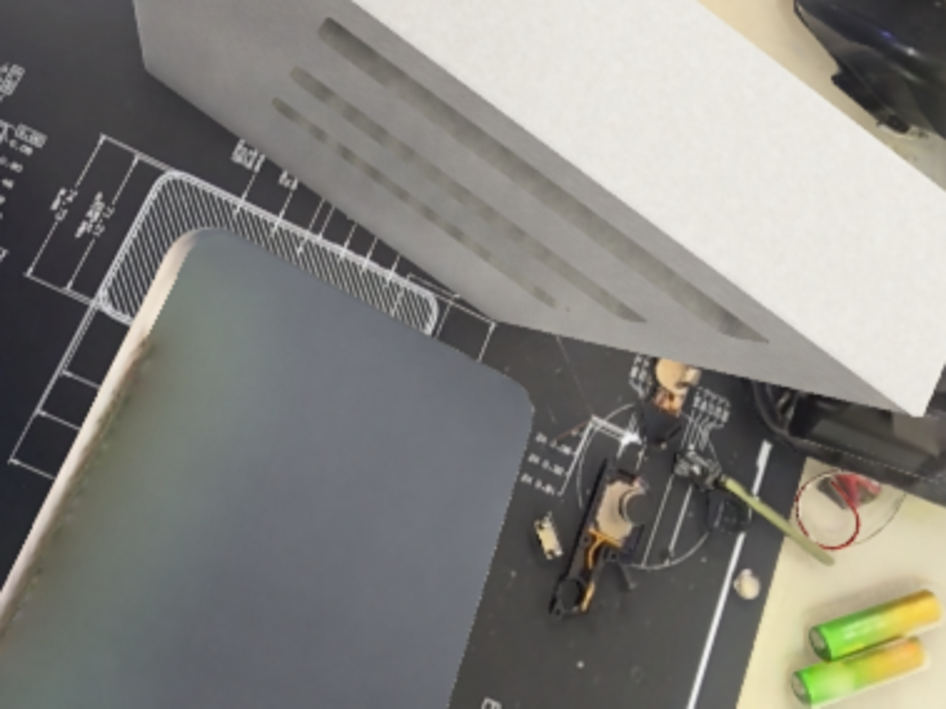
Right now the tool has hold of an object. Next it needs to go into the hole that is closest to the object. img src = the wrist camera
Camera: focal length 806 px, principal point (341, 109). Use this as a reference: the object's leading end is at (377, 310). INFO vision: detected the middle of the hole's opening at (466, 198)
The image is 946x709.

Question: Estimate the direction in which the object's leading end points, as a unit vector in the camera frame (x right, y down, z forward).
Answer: [0.38, -0.85, 0.35]
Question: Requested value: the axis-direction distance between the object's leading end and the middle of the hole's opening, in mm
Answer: 26.0 mm
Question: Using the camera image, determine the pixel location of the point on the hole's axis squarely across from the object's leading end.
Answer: (390, 318)
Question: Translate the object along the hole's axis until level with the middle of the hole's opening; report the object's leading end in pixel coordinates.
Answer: (452, 192)
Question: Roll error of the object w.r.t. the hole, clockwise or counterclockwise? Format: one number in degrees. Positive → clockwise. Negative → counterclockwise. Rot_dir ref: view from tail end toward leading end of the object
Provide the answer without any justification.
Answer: 15.4
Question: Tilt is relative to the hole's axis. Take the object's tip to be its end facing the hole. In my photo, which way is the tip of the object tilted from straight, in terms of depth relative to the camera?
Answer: Away from the camera
